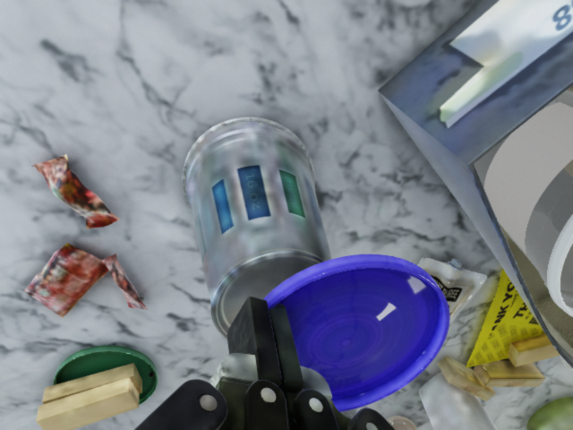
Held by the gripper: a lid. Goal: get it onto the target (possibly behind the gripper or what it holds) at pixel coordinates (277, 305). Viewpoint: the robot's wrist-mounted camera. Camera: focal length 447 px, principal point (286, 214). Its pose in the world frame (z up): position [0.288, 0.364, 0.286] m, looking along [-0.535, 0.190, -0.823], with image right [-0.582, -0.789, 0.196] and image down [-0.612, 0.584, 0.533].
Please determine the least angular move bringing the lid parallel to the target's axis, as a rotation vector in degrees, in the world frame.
[1, 0, 0]

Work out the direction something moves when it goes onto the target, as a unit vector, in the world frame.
[0.00, 0.00, -1.00]

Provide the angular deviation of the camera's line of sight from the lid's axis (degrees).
51

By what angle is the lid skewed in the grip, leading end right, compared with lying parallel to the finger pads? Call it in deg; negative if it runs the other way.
-1

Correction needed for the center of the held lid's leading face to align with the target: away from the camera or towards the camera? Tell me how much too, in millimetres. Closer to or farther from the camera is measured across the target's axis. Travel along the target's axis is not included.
8.8 mm away

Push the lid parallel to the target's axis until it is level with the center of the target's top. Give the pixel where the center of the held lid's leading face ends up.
(320, 278)

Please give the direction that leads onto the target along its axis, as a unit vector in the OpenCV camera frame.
[-0.20, -0.53, 0.82]

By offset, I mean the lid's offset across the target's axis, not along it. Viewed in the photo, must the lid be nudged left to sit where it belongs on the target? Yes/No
Yes

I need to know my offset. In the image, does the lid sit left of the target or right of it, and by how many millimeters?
Right of it, 24.2 mm

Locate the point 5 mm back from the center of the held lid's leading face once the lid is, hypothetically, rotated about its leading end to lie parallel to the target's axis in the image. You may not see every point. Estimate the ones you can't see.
(347, 345)

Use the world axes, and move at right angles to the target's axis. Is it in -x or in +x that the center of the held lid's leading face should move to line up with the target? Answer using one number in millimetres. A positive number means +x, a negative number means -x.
1.1
